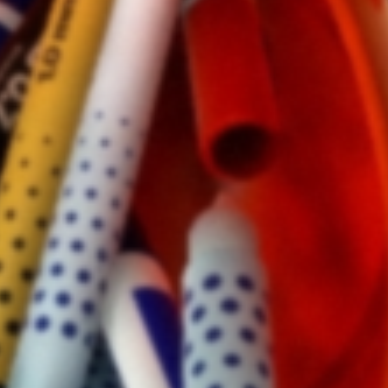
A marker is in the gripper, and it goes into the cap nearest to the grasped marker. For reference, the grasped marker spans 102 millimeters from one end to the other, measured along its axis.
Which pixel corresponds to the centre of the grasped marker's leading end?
(222, 194)

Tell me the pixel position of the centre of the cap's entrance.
(244, 151)

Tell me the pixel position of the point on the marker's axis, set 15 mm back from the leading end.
(225, 278)

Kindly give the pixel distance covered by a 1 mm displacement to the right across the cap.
7.2

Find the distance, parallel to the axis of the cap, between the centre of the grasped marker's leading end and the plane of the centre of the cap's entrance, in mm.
15.1 mm

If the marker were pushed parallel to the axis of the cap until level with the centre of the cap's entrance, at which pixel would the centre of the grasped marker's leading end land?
(211, 118)

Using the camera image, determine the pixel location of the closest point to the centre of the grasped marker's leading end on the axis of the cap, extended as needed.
(257, 226)

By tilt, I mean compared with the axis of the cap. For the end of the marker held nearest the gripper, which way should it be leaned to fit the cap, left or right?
right

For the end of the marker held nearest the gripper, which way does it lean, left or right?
left

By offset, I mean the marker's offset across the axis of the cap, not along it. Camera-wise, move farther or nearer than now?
Farther
